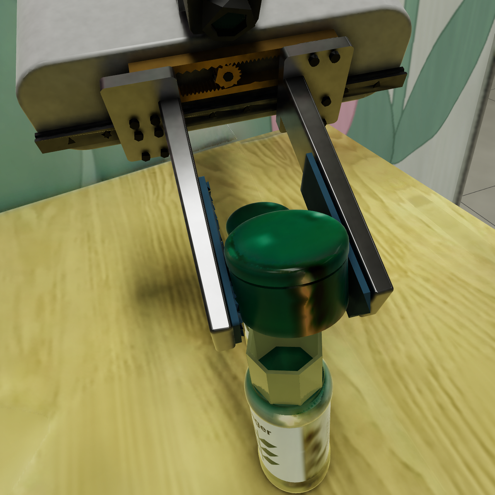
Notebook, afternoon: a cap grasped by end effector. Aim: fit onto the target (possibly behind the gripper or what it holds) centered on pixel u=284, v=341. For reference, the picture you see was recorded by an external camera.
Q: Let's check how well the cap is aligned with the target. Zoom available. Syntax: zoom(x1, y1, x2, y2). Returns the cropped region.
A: zoom(200, 190, 450, 440)
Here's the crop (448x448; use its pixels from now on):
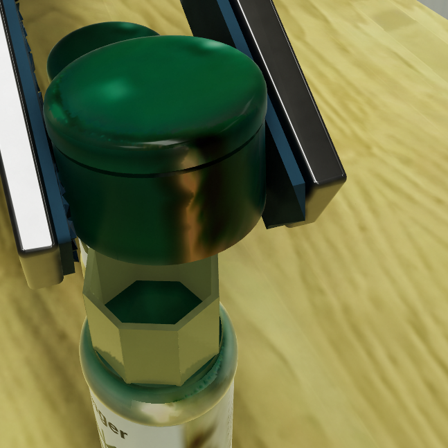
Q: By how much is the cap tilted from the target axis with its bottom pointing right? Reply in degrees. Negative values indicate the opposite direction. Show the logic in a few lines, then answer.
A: Bottom at (163, 196)
20 mm back along its center line: (153, 98)
If it were straight, that would be at (158, 109)
The difference has a component of 4.4 px left
At about 6.38 px/mm, that's 4.4 / 6.38 = 0.7 mm
Its tail end leans asin(0.7 / 20) = 2° that way, so its bottom points right
Final answer: +2
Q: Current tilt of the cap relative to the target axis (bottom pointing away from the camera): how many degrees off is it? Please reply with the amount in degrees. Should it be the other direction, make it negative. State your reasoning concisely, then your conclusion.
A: If it were straight, the cap would be seen about 43° from end-on
It's seen about 51° from end-on
Its tail end leans 51 - 43 = 8° away from the camera, so its bottom points towards the camera
Final answer: -8
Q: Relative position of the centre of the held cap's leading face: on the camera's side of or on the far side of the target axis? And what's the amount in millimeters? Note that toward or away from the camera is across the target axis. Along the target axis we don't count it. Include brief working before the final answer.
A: Bottom at (163, 196), target at (150, 271)
Gap along the axis ≈ 27.1 mm
Pushed straight on, it lands at (169, 290)
Its miss has a component of 19.6 px towards the camera
Scale that way ≈ 4.17 px/mm
Offset = 19.6 / 4.17 = 4.7 mm
Final answer: camera's side, 4.7 mm
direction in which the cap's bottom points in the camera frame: [0.14, 0.85, 0.51]
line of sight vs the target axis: 37°
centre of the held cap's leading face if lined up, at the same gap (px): (142, 178)
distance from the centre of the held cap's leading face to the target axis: 5.9 mm
